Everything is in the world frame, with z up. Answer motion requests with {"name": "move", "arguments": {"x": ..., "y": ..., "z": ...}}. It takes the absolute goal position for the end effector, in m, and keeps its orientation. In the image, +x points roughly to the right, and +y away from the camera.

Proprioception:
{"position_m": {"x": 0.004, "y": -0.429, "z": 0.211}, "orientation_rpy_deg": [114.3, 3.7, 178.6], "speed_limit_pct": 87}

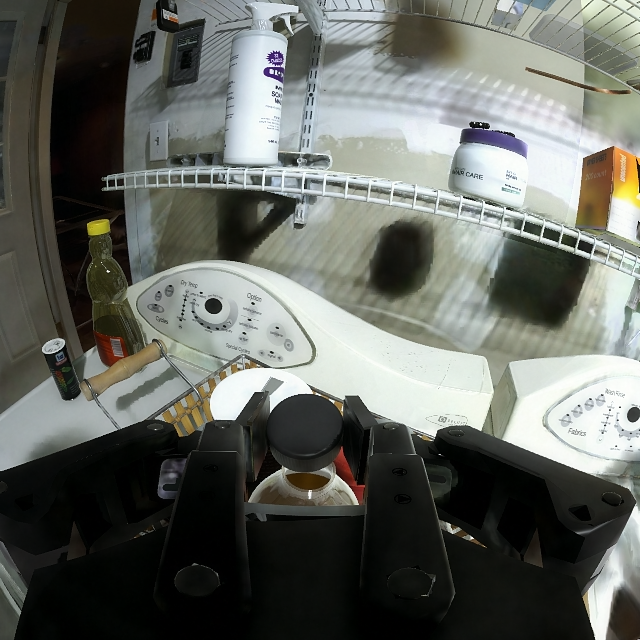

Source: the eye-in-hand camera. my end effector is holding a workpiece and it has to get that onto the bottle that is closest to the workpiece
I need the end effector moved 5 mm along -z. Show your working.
Now at {"x": 0.004, "y": -0.429, "z": 0.211}
Move by {"x": 0.000, "y": 0.000, "z": -0.005}
x: 0.004 + 0.000 = 0.004
y: -0.429 + 0.000 = -0.429
z: 0.211 - 0.005 = 0.206
=> {"name": "move", "arguments": {"x": 0.004, "y": -0.429, "z": 0.206}}
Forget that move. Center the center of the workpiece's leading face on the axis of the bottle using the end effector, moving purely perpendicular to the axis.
{"name": "move", "arguments": {"x": 0.007, "y": -0.425, "z": 0.211}}
